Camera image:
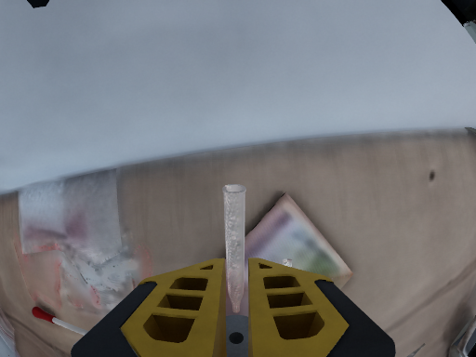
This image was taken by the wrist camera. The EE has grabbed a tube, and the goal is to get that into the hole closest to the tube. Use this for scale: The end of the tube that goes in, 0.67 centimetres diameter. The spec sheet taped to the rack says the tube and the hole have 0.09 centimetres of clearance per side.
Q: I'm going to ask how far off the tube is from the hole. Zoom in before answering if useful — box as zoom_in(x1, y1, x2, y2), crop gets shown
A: zoom_in(190, 247, 300, 357)
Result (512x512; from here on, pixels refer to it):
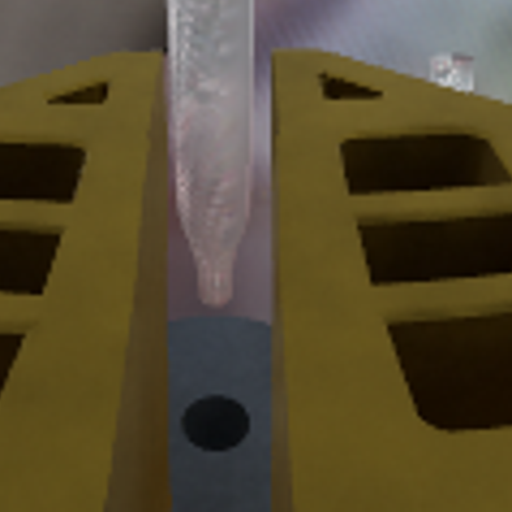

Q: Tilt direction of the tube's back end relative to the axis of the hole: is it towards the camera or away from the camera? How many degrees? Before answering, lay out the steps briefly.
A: Leading end at (215, 292)
30 mm back along its center line: (212, 84)
If it were straight, that would be at (212, 86)
The difference has a component of 1.7 px away from the camera
At about 8.26 px/mm, that's 1.7 / 8.26 = 0.2 mm
Its back end leans asin(0.2 / 30) = 0° that way
=> 0 deg

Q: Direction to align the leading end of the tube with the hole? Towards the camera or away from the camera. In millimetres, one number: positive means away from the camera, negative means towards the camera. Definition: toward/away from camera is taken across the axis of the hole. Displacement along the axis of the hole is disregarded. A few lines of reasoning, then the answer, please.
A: Leading end at (215, 292), hole at (215, 423)
Gap along the axis ≈ 33.8 mm
Pushed straight in, it lands at (217, 437)
Its miss has a component of 14.3 px towards the camera
Scale that way ≈ 6.61 px/mm
Offset = 14.3 / 6.61 = 2.2 mm
=> 2.2

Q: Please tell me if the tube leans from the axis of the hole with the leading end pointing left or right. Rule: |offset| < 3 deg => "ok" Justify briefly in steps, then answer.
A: Leading end at (215, 292)
30 mm back along its center line: (212, 84)
If it were straight, that would be at (212, 86)
The difference has a component of 0.5 px left
At about 12.18 px/mm, that's 0.5 / 12.18 = 0.0 mm
Its back end leans asin(0.0 / 30) = 0° that way
=> ok

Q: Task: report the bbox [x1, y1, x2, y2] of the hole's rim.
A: [181, 395, 250, 451]

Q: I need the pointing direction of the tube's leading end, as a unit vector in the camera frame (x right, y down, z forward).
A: [0.00, 0.94, 0.35]

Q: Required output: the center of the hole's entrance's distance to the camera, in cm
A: 13.9 cm

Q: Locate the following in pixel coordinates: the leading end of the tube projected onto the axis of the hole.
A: (213, 276)
